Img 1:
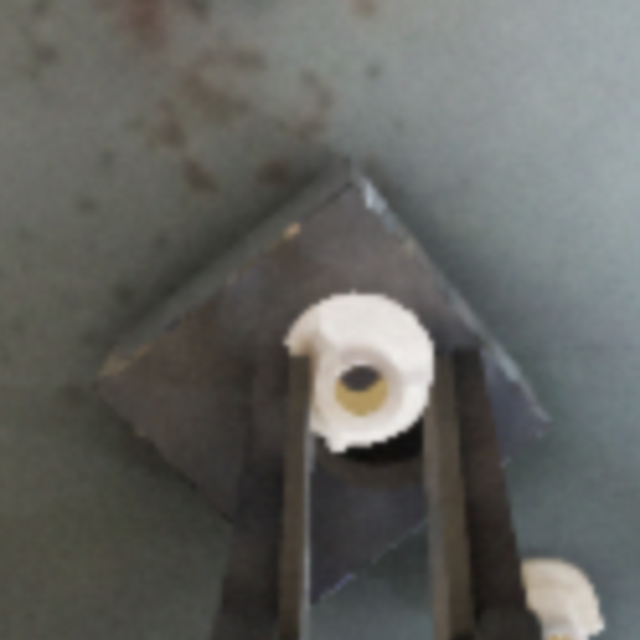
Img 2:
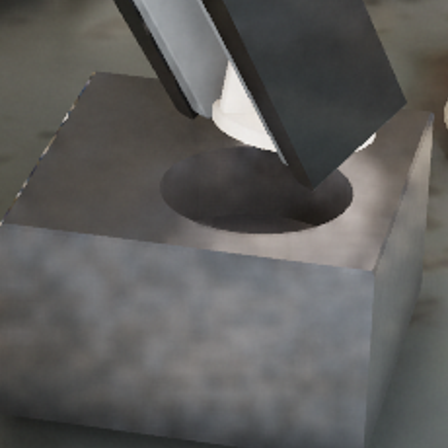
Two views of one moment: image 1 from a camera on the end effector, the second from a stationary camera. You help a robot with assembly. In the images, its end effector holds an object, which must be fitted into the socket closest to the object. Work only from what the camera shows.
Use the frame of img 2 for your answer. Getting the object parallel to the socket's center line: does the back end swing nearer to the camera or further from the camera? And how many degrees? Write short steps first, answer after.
If it were straight, the object would be seen about 64° from end-on
It's seen about 70° from end-on
Its back end leans 70 - 64 = 6° further from the camera, so its leading end points nearer to the camera
Answer: 6° nearer
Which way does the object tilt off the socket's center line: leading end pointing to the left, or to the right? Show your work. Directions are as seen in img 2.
Leading end at (293, 126)
10 mm back along its center line: (302, 61)
If it were straight, that would be at (296, 63)
The difference has a component of 6.1 px to the right
At about 6.97 px/mm, that's 6.1 / 6.97 = 0.9 mm
Its back end leans asin(0.9 / 10) = 5° that way, so its leading end points to the left
Answer: left
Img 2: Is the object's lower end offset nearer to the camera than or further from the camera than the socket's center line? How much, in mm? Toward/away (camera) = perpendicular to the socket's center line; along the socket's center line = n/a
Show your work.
Img 2: leading end at (293, 126), socket at (256, 189)
Img 1: leading end at (358, 368), socket at (384, 415)
Let g be the gap along the axis, d the offset away from img 2's camera, and s the offset to the right in img 2
s ≈ 4.8 mm
In img 2 it looks 9.3 mm out along the axis: 0.89 g + 0.45 d = 9.3
In img 1 it looks -8.1 mm out along the axis: 0.35 g - 0.71 d - 0.6 s = -8.1
Solving: g = 5.4 mm, d = 10.0 mm
Answer: 10.0 mm further
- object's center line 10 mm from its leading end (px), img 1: (360, 380)
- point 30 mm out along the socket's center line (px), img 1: (397, 489)
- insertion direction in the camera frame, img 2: [-0.04, 0.88, 0.47]
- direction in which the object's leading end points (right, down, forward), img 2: [-0.13, 0.91, 0.39]
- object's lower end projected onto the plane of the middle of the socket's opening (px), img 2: (291, 159)
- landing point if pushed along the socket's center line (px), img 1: (357, 358)
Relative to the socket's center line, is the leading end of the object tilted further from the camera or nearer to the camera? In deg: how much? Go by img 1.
7° further
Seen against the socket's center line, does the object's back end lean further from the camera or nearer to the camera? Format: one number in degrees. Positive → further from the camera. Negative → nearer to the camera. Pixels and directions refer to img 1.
-7
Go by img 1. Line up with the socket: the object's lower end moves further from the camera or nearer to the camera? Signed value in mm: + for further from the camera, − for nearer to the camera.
10.7
